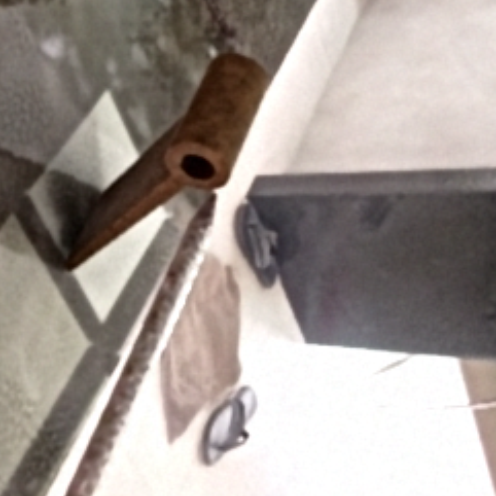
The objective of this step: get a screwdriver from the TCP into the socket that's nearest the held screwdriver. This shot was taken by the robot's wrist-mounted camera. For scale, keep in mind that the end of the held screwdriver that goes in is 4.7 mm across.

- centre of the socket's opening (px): (197, 167)
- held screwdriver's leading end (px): (215, 194)
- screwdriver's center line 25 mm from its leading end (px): (170, 294)
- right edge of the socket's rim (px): (214, 175)
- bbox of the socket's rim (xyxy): [179, 154, 214, 180]
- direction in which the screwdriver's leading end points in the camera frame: [0.36, -0.68, 0.64]
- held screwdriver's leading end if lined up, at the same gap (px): (189, 184)
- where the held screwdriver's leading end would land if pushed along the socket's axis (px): (222, 177)
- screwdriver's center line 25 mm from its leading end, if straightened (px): (169, 299)

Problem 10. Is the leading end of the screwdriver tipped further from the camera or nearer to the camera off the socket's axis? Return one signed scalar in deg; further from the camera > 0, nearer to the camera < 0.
4

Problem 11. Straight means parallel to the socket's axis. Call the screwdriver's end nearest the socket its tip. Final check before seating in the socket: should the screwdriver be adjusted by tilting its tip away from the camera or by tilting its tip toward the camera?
It should be adjusted by tilting its tip 4° toward the camera.

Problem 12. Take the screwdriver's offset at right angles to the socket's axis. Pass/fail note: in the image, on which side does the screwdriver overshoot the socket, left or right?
Right
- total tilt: 4°
